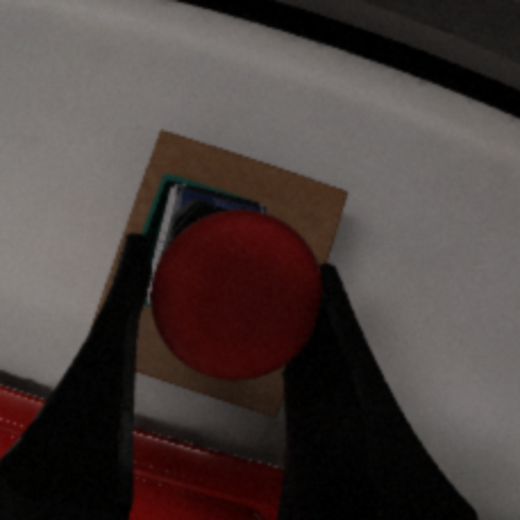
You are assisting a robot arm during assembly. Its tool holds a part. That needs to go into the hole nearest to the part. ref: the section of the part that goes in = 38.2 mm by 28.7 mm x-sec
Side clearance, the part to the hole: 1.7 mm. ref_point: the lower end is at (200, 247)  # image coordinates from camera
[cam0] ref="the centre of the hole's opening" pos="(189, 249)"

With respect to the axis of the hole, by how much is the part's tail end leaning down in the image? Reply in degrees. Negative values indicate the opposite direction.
17
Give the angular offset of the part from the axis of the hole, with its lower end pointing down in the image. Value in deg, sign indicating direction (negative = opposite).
-17
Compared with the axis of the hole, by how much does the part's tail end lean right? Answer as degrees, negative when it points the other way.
7
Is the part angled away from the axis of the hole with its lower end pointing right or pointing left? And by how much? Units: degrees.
7° left
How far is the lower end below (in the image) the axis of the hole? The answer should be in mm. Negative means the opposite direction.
1
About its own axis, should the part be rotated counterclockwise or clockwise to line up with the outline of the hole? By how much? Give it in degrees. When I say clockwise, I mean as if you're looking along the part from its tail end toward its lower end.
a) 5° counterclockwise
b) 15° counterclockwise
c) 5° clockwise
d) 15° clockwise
c
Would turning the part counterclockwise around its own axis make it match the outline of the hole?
no
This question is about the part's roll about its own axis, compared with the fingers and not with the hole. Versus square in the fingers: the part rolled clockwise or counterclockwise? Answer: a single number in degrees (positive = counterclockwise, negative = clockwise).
-3
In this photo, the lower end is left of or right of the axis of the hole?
right
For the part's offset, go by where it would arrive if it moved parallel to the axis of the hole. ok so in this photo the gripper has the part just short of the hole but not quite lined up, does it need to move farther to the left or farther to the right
farther to the left
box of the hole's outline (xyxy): [125, 177, 253, 322]
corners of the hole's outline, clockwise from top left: (165, 177), (253, 206), (215, 322), (125, 292)
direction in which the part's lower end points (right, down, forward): [-0.12, -0.21, 0.97]
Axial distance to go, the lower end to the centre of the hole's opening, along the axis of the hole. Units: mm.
Hard to tell from nearly end-on: probably 0 to 14 mm. A side view would settle it.
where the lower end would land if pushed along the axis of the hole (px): (200, 250)
